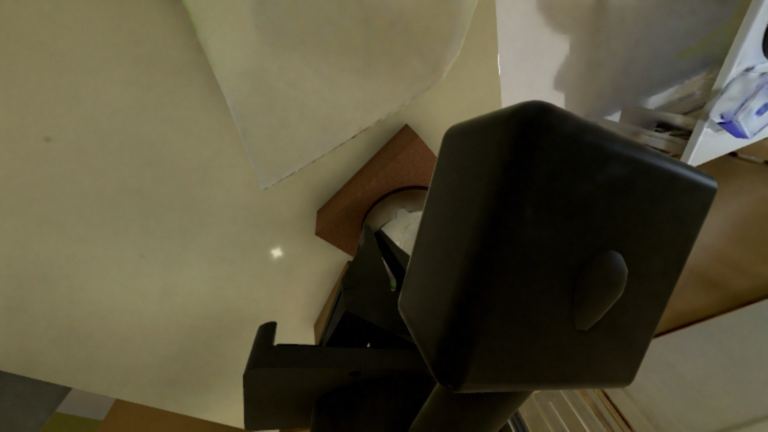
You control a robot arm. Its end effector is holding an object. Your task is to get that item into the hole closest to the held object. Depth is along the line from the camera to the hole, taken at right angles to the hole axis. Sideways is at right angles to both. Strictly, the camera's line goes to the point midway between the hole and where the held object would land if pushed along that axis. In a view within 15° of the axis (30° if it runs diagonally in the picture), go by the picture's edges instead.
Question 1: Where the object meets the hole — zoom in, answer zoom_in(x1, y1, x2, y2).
zoom_in(320, 150, 480, 310)
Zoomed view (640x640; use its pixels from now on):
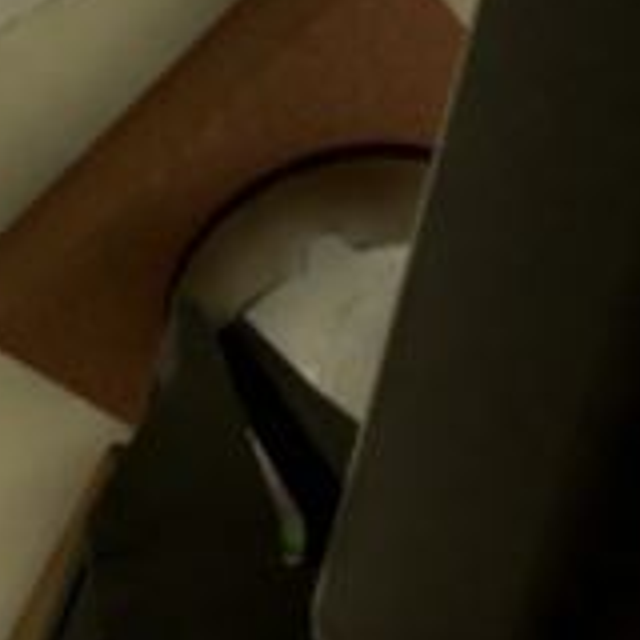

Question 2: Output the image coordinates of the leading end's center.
[354, 324]

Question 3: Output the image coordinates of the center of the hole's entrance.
[350, 309]

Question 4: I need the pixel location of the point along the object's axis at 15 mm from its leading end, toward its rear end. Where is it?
[371, 368]

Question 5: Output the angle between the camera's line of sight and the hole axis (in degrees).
42°

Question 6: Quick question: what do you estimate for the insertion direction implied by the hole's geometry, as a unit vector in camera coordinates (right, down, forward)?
[-0.18, -0.57, 0.80]

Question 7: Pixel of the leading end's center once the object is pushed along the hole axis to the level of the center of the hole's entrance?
[348, 308]

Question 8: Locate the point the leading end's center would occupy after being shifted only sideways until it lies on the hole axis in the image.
[357, 324]

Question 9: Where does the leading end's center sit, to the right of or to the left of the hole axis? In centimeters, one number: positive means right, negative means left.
-0.05

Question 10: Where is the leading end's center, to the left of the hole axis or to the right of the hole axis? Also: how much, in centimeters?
Left, 0.05 cm

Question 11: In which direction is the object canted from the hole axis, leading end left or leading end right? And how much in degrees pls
Right, 1°

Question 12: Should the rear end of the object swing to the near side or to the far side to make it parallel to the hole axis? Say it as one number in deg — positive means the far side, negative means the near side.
3
